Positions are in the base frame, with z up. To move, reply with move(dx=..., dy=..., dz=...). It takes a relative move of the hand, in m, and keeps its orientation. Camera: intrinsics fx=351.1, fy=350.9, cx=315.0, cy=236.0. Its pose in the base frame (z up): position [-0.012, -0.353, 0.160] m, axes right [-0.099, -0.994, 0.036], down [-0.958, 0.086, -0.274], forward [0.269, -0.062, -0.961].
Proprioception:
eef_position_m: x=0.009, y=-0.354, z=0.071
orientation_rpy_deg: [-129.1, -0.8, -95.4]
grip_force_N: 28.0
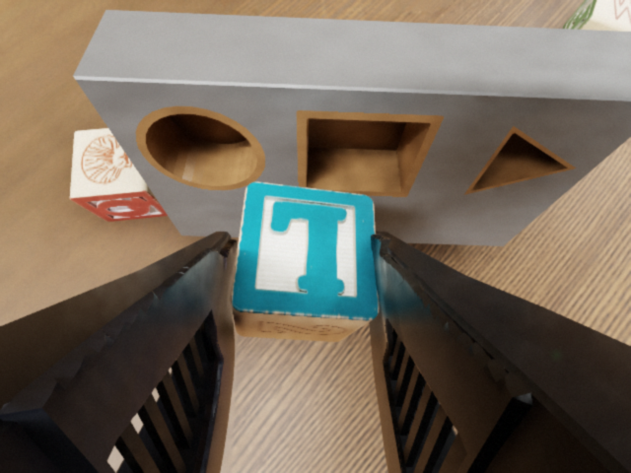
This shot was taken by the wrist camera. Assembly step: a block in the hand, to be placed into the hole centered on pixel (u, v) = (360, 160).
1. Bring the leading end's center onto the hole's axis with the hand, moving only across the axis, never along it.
move(dx=-0.002, dy=-0.016, dz=0.002)
